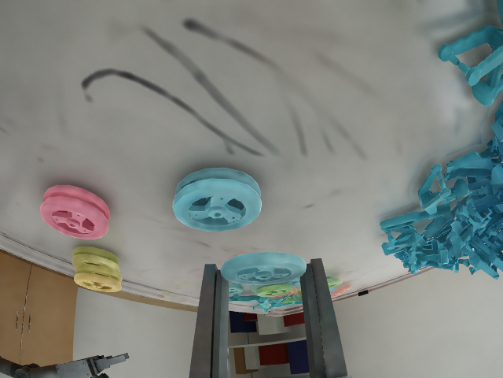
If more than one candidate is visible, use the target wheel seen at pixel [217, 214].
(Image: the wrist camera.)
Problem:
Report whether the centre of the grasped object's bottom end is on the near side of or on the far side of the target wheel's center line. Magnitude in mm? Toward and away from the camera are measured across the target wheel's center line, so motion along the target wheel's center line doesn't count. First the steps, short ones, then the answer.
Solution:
Leading end at (263, 264), target wheel at (217, 214)
Gap along the axis ≈ 14.4 mm
Pushed straight on, it lands at (259, 228)
Its miss has a component of 17.3 px to the far side
Scale that way ≈ 1.28 px/mm
Offset = 17.3 / 1.28 = 13.5 mm
Final answer: 13.5 mm to the far side
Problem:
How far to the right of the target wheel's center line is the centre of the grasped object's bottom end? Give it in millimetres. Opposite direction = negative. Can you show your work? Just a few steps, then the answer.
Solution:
Leading end at (263, 264), target wheel at (217, 214)
Gap along the axis ≈ 14.4 mm
Pushed straight on, it lands at (259, 228)
Its miss has a component of 40.5 px right
Scale that way ≈ 2.77 px/mm
Offset = 40.5 / 2.77 = 14.6 mm
Final answer: 14.6
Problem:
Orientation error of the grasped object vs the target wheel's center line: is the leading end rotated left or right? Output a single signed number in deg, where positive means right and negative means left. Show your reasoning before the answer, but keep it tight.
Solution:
Leading end at (263, 264)
10 mm back along its center line: (264, 291)
If it were straight, that would be at (266, 290)
The difference has a component of 1.9 px left
At about 2.88 px/mm, that's 1.9 / 2.88 = 0.7 mm
Its back end leans asin(0.7 / 10) = 4° that way, so its leading end points right
Final answer: 4
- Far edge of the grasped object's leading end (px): (261, 275)
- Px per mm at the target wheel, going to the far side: 1.5
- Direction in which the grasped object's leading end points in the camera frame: [-0.03, -0.83, 0.56]
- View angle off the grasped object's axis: 72°
